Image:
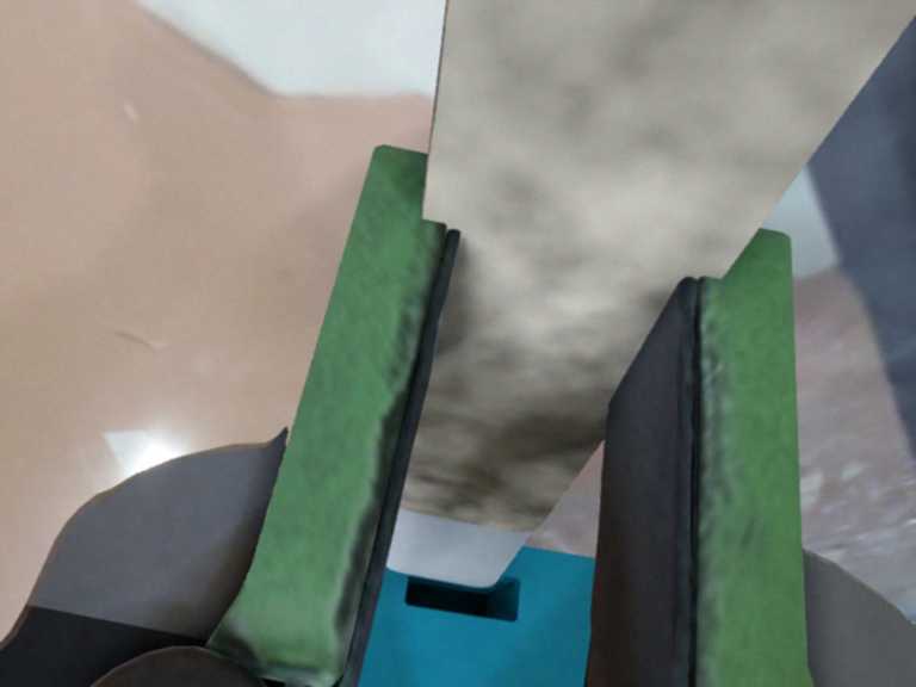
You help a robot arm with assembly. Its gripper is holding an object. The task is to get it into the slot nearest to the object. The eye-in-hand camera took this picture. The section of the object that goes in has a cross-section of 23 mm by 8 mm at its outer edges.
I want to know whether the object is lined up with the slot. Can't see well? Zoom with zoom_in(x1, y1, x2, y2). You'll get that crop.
zoom_in(200, 290, 560, 650)
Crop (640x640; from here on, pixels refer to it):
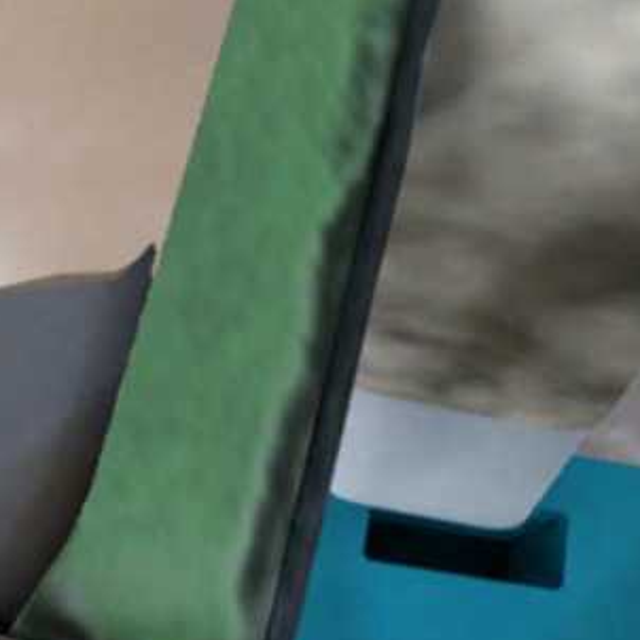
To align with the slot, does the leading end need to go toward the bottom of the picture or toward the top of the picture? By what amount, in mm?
6 mm down
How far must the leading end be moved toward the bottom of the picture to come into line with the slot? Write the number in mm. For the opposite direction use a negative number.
6
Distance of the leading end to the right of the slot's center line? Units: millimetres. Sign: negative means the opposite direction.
-6
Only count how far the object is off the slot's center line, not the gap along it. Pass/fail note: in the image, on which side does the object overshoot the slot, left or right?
Left
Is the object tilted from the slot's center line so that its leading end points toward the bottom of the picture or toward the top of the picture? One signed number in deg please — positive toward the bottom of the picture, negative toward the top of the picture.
6
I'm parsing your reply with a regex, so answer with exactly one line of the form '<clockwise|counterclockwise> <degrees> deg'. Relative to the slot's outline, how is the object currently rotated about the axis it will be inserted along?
clockwise 2 deg
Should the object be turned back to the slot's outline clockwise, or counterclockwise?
counterclockwise
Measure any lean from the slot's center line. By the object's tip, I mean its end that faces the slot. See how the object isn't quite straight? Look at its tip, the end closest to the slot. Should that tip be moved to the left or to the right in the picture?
Left
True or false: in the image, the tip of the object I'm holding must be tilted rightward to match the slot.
False
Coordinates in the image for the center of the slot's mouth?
[467, 535]
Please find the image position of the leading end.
[425, 481]
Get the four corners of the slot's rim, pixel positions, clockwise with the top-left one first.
[374, 480], [569, 512], [562, 591], [361, 559]
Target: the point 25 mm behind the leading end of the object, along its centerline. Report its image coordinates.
[450, 417]
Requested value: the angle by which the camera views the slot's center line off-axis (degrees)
12
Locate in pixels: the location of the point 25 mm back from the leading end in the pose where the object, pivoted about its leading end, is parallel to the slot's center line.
[462, 444]
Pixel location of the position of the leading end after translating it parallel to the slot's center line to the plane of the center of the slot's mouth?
[420, 486]
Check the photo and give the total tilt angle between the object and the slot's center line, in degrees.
7
